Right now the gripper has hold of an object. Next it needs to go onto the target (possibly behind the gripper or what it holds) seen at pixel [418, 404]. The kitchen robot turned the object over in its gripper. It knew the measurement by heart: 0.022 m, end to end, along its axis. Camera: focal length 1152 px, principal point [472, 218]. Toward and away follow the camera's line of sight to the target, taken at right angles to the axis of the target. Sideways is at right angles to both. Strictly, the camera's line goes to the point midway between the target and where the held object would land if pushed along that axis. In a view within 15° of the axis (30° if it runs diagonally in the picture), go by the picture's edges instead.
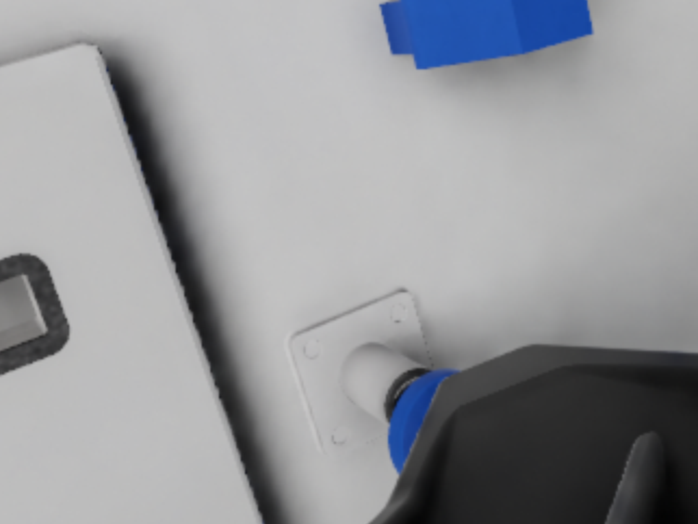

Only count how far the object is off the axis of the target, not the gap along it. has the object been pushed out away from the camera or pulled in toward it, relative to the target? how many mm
pushed out away from the camera, 1.9 mm

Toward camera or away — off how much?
1.9 mm away from the camera.

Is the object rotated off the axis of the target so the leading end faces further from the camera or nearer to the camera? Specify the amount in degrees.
2.6° nearer

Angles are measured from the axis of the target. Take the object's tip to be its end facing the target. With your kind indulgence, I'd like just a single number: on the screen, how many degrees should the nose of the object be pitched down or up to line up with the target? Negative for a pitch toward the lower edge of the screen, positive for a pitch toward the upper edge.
+6.7°

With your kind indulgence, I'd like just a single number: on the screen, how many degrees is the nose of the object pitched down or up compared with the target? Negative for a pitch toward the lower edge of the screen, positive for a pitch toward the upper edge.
-6.7°
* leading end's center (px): [440, 430]
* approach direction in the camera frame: [-0.46, -0.11, 0.88]
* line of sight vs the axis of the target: 29.5°
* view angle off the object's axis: 34.2°
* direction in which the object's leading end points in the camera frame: [-0.55, -0.04, 0.83]

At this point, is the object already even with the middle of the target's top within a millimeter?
no
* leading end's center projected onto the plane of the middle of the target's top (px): [425, 420]
